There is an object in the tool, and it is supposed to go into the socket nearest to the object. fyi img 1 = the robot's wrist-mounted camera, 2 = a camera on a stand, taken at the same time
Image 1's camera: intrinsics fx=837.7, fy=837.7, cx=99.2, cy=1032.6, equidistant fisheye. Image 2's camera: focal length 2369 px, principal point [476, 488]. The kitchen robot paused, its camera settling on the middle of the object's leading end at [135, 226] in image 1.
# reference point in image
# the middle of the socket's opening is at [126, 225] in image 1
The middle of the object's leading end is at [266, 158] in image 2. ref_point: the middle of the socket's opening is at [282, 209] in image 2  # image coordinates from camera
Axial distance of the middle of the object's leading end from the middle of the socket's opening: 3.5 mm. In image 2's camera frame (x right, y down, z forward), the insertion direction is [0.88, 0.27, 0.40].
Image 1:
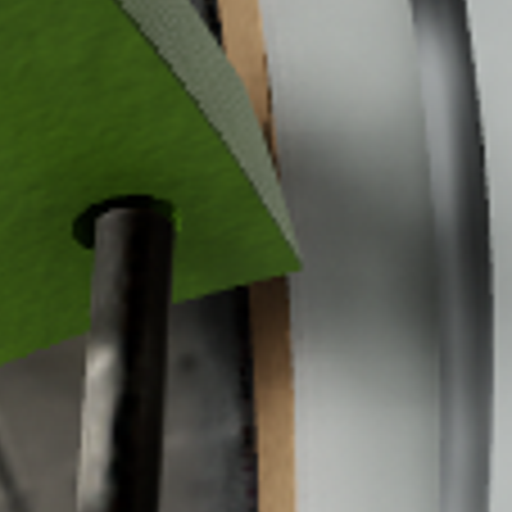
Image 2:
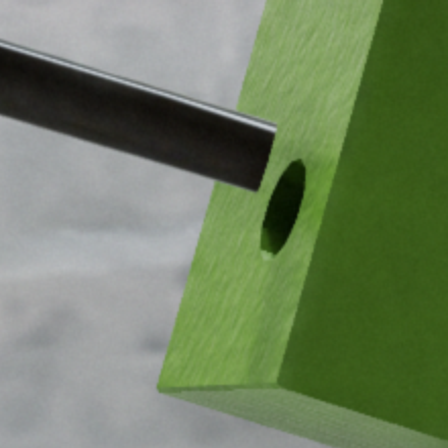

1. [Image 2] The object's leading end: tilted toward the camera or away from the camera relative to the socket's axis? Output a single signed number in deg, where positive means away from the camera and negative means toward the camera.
-13
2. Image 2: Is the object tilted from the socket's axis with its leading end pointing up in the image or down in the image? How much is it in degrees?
up, 3°
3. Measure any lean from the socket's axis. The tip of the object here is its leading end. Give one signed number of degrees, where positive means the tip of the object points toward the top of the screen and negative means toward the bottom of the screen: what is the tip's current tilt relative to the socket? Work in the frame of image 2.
3
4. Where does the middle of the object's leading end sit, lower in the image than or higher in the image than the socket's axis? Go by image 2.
higher
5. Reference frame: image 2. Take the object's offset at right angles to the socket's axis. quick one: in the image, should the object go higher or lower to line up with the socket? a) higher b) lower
b
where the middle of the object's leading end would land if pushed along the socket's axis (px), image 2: [300, 170]
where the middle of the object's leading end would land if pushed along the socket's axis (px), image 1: [129, 200]
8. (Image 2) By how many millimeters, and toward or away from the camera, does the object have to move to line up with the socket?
1.3 mm away from the camera.
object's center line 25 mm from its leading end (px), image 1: [120, 466]
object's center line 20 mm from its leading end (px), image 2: [59, 95]
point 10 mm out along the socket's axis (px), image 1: [144, 302]
